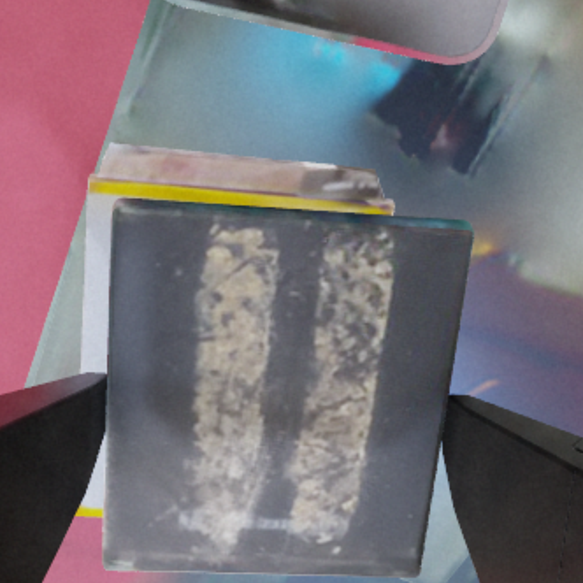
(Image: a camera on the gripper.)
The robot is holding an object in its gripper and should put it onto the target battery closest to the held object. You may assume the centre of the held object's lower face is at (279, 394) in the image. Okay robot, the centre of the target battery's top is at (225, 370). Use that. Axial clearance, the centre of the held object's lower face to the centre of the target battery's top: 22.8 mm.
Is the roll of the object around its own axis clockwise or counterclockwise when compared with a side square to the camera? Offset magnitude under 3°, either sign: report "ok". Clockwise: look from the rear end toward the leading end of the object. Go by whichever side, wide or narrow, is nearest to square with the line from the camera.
Clockwise

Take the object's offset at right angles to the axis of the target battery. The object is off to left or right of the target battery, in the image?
Right

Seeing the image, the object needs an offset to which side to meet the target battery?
The left

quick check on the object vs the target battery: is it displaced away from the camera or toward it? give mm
toward the camera, 13 mm

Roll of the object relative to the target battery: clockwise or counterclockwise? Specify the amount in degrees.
Counterclockwise, 1°

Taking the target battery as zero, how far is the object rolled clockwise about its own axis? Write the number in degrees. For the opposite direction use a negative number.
-1

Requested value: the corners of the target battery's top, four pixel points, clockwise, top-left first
(82, 179), (397, 205), (346, 531), (71, 519)

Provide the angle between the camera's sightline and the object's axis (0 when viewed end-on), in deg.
38°

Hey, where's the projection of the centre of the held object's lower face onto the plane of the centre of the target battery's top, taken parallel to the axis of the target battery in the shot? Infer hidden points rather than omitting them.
(280, 319)
